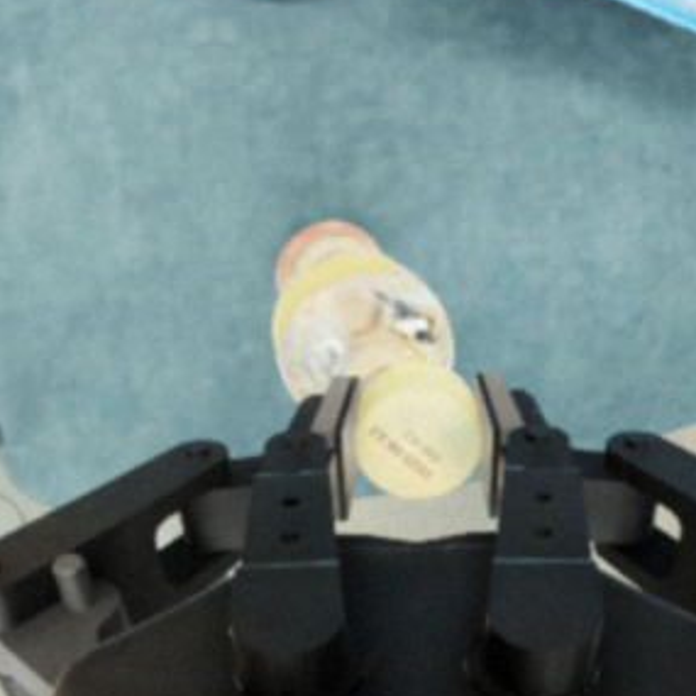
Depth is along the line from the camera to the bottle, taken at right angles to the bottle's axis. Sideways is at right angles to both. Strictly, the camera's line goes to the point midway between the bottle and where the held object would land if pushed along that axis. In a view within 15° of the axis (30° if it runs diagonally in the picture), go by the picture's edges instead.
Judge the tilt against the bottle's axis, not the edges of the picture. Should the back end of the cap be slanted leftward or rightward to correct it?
It should be slanted rightward.

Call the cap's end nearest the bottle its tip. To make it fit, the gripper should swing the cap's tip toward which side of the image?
Left

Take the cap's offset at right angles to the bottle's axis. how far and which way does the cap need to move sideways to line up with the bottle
5 mm left

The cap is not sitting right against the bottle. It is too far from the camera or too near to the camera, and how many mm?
Too near to the camera, by 3 mm.

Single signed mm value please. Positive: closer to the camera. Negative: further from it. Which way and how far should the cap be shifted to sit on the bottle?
-3
